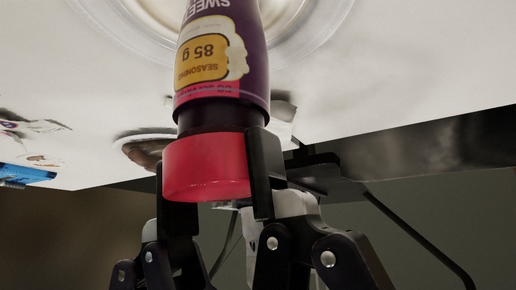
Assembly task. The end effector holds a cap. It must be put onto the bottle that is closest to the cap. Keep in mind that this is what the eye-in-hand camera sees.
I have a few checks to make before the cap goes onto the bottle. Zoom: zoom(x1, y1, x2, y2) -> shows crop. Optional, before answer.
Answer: zoom(140, 100, 330, 290)
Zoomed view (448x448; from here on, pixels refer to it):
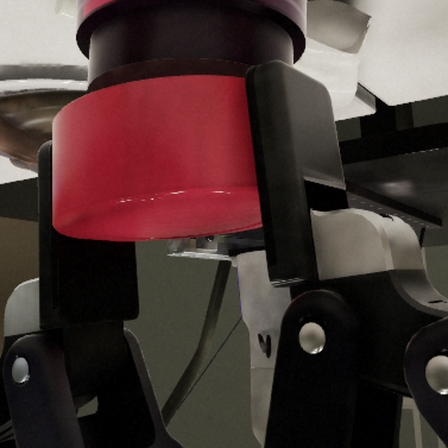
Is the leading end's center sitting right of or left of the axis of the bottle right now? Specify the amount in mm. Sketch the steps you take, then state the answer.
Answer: Leading end at (181, 121), bottle at (192, 99)
Gap along the axis ≈ 4.7 mm
Pushed straight on, it lands at (182, 99)
Its miss has a component of 10.5 px left
Scale that way ≈ 4.91 px/mm
Offset = 10.5 / 4.91 = 2.1 mm
=> Left, 2.1 mm
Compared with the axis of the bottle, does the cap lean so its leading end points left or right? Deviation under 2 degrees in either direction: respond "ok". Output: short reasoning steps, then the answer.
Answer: Leading end at (181, 121)
20 mm back along its center line: (188, 219)
If it were straight, that would be at (179, 220)
The difference has a component of 9.0 px right
At about 5.23 px/mm, that's 9.0 / 5.23 = 1.7 mm
Its rear end leans asin(1.7 / 20) = 5° that way, so its leading end points left
=> Left
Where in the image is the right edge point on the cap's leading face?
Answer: (300, 113)
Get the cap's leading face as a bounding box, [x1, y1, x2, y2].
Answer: [52, 74, 302, 154]
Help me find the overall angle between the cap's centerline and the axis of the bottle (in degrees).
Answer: 5 degrees
